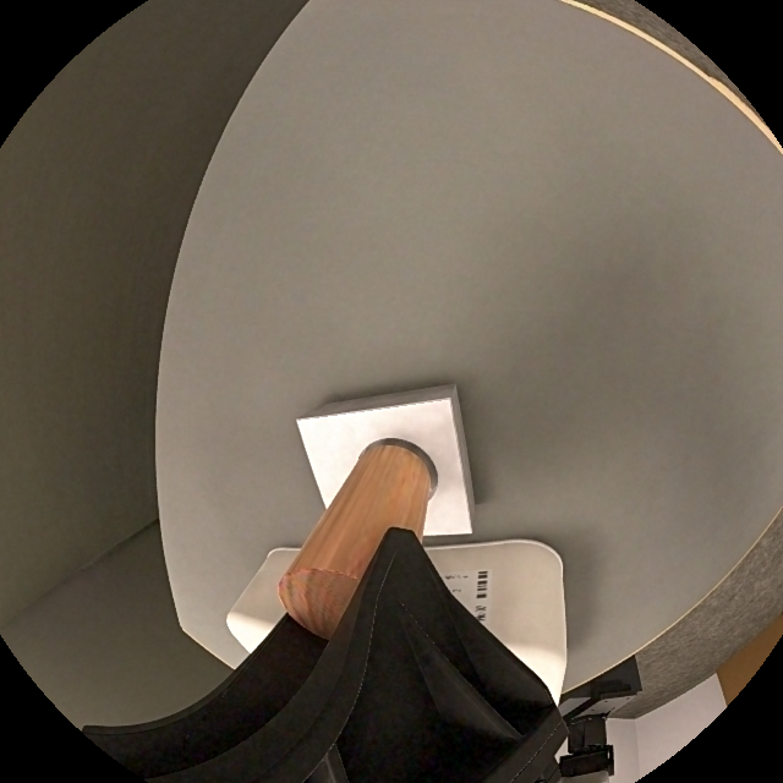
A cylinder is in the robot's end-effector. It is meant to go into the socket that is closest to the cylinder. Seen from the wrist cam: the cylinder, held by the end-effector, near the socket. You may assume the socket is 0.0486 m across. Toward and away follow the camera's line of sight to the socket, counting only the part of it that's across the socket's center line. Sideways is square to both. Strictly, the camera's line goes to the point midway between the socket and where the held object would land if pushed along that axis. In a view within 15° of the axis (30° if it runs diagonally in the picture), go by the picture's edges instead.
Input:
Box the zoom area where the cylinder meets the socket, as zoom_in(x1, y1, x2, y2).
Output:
zoom_in(190, 360, 490, 660)
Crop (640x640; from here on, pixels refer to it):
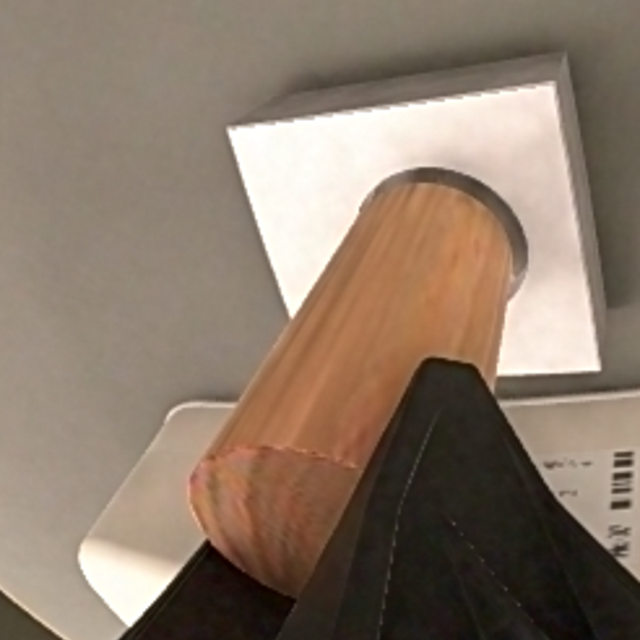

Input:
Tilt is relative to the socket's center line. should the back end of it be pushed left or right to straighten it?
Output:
left

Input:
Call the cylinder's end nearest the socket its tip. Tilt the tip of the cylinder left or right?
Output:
Right
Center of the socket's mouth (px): [439, 249]
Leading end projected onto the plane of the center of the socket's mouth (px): [435, 247]
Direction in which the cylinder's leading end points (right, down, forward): [0.18, -0.24, 0.95]

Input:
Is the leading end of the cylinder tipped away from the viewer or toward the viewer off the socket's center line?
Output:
Away

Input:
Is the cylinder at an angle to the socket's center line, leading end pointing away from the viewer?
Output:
Yes
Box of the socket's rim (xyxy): [355, 167, 527, 322]
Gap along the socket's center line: 5.7 mm
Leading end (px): [429, 258]
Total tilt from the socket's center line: 6 deg
